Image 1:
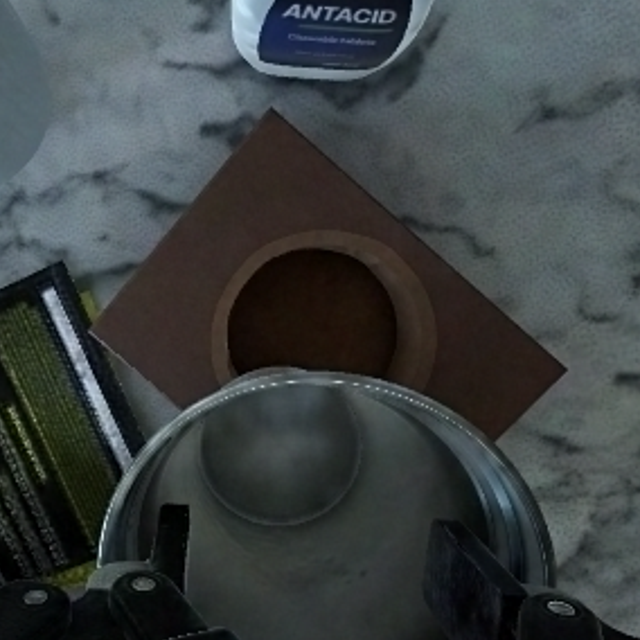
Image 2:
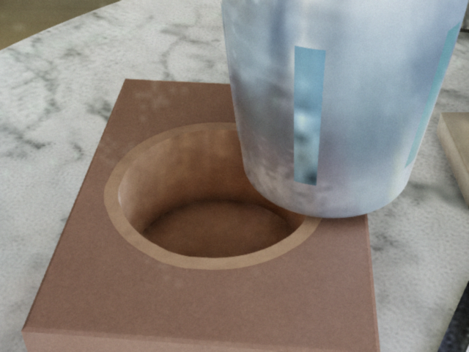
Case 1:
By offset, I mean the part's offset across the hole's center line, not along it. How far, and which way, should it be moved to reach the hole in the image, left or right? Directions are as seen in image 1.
15.0 mm right

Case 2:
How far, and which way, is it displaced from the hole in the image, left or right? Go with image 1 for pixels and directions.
15.0 mm left

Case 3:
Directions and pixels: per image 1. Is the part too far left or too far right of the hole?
left

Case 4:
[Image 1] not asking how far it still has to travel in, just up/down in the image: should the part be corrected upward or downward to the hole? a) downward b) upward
b

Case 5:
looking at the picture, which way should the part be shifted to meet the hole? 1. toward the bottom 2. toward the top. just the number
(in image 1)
2
